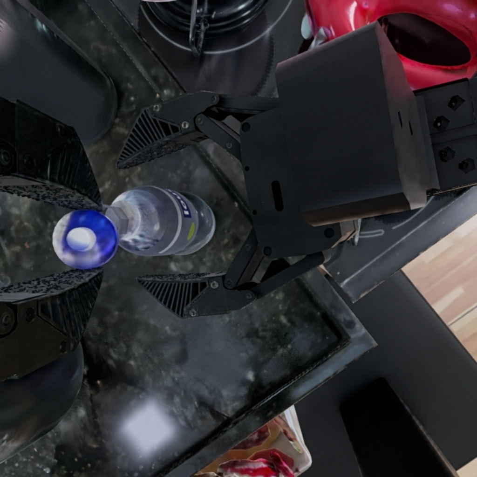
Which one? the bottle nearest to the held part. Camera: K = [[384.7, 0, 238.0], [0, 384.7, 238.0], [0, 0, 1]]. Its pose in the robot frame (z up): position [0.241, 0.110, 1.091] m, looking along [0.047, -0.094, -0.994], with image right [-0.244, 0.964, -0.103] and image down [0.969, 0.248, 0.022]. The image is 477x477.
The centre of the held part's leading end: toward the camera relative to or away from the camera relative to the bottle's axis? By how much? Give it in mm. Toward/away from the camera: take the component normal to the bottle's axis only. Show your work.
Leading end at (89, 239), bottle at (102, 223)
Gap along the axis ≈ 32.7 mm
Pushed straight on, it lands at (115, 238)
Its miss has a component of 12.7 px toward the camera
Scale that way ≈ 1.57 px/mm
Offset = 12.7 / 1.57 = 8.1 mm
Answer: toward, 8.1 mm
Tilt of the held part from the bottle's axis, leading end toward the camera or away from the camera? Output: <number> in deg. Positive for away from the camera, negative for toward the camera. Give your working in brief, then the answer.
If it were straight, the held part would be seen about 27° from end-on
It's seen about 9° from end-on
Its tail end leans 27 - 9 = 18° toward the camera, so its leading end points away from the camera
Answer: 18
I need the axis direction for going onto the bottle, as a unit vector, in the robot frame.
[0.00, 0.00, -1.00]
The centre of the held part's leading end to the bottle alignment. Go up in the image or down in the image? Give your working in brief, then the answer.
Leading end at (89, 239), bottle at (102, 223)
Gap along the axis ≈ 32.7 mm
Pushed straight on, it lands at (115, 238)
Its miss has a component of 14.8 px down in the image
Scale that way ≈ 1.63 px/mm
Offset = 14.8 / 1.63 = 9.1 mm
Answer: up
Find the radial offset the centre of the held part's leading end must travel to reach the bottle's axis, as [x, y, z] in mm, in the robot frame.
[-6.8, -10.1, 0.0]
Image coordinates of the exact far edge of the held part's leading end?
(59, 239)
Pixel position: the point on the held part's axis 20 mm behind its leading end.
(82, 239)
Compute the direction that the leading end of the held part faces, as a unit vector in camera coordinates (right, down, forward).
[-0.21, 0.01, 0.98]
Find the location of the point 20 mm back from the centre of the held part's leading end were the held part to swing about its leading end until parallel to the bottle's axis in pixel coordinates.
(69, 240)
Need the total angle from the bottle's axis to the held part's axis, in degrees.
18°
